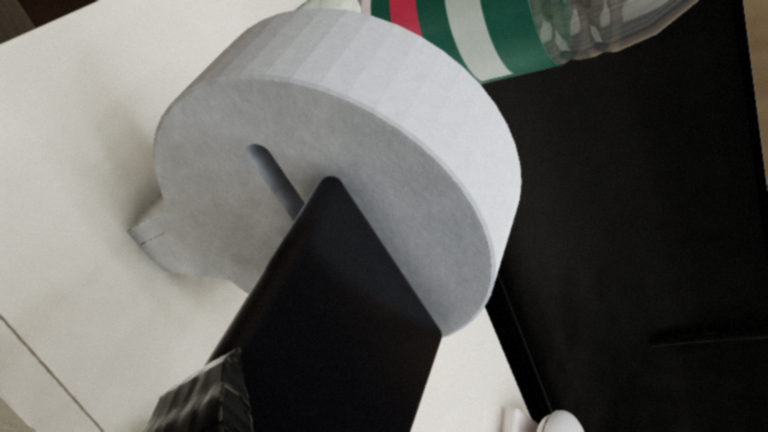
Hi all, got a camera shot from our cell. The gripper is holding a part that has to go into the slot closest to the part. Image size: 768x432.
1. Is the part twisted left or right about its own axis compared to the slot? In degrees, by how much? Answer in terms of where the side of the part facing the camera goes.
2° left

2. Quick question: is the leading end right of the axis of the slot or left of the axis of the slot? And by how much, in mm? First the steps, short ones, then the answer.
Leading end at (388, 259), slot at (314, 234)
Gap along the axis ≈ 2.2 mm
Pushed straight in, it lands at (391, 255)
Its miss has a component of 77.0 px right
Scale that way ≈ 3.02 px/mm
Offset = 77.0 / 3.02 = 25.5 mm
=> 25.5 mm right

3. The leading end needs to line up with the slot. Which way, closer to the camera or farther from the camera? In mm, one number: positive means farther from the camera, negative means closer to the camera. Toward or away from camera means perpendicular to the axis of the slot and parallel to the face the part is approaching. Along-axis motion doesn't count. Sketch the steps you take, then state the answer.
Leading end at (388, 259), slot at (314, 234)
Gap along the axis ≈ 2.2 mm
Pushed straight in, it lands at (391, 255)
Its miss has a component of 17.9 px closer to the camera
Scale that way ≈ 1.8 px/mm
Offset = 17.9 / 1.8 = 9.9 mm
=> 9.9

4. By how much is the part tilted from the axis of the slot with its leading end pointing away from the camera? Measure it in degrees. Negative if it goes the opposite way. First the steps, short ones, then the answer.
Leading end at (388, 259)
50 mm back along its center line: (328, 394)
If it were straight, that would be at (326, 394)
The difference has a component of 0.7 px closer to the camera
At about 1.56 px/mm, that's 0.7 / 1.56 = 0.4 mm
Its rear end leans asin(0.4 / 50) = 0° that way
=> 0

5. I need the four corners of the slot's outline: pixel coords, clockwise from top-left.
(240, 146), (262, 141), (377, 308), (356, 309)

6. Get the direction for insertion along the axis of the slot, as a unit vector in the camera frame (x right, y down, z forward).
[0.34, -0.68, 0.65]

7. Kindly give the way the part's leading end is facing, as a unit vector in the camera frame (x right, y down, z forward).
[0.33, -0.68, 0.65]

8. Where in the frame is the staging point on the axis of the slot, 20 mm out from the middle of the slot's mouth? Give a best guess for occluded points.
(288, 279)
